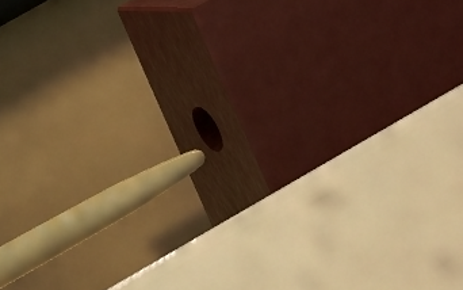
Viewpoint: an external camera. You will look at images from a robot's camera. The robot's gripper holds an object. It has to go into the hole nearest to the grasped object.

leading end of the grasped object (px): (202, 154)
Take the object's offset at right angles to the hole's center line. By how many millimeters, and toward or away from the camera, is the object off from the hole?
3.7 mm toward the camera.
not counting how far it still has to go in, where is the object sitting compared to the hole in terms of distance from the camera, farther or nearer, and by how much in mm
nearer, 3.7 mm
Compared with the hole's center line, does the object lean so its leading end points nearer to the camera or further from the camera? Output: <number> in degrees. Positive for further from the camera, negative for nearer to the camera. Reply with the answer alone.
0
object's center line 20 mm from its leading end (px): (97, 213)
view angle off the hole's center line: 67°
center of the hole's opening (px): (207, 129)
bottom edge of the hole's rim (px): (220, 151)
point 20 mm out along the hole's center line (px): (103, 187)
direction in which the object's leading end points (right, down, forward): [0.83, -0.45, 0.34]
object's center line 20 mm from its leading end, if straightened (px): (97, 214)
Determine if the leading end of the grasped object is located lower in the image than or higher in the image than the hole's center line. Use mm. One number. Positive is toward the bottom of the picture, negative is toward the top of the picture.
3.1
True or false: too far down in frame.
True
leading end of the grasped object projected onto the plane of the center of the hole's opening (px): (225, 141)
